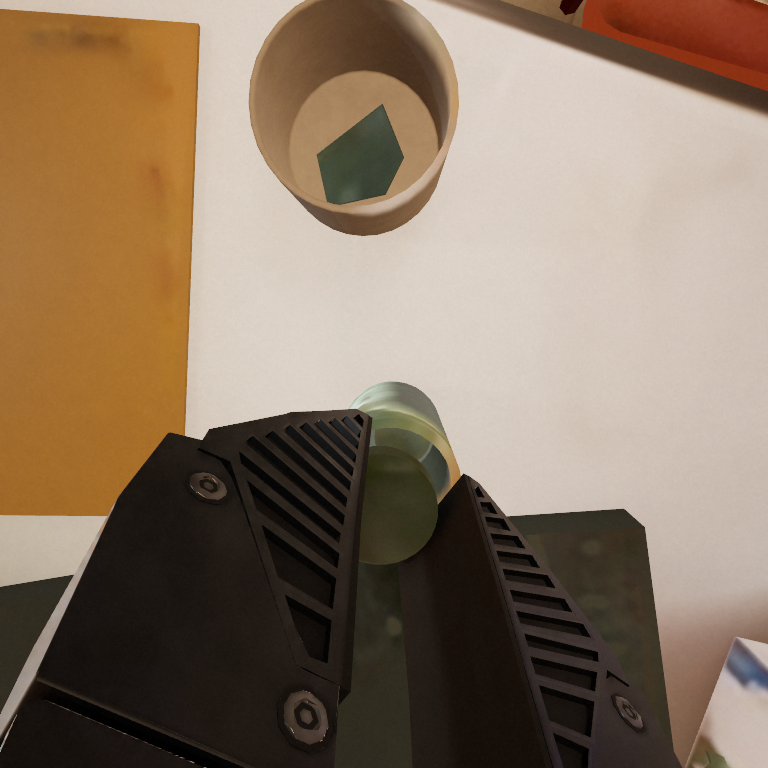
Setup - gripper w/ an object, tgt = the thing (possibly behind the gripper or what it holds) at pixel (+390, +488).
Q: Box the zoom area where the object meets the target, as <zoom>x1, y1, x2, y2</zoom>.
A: <zoom>250, 360, 510, 620</zoom>
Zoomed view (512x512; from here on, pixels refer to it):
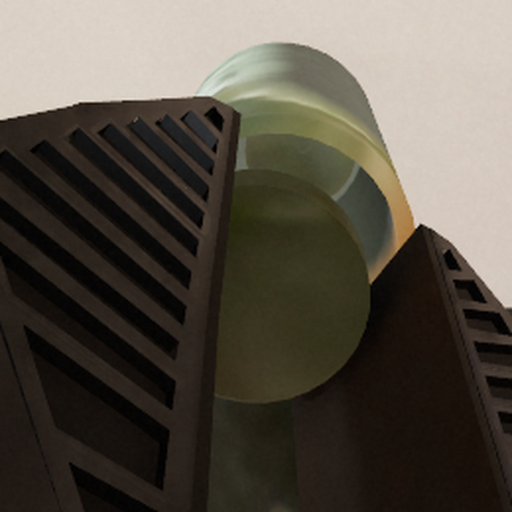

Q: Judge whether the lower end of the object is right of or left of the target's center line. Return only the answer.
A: Left

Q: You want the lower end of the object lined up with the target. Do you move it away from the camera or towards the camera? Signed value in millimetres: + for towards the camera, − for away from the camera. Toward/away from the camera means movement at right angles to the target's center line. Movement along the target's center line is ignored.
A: -3.3

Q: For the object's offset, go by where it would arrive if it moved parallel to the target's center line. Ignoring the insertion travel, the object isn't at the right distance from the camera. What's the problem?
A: It's too close to the camera.

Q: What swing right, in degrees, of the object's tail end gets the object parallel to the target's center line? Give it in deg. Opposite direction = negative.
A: 0
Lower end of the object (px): [256, 273]
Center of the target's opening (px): [276, 252]
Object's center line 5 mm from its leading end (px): [254, 291]
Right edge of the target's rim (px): [399, 260]
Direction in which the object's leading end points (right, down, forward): [0.03, -0.18, 0.98]
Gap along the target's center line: 16.0 mm
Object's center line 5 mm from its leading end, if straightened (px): [254, 290]
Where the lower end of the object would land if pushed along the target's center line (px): [260, 228]
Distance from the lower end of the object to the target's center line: 4.0 mm
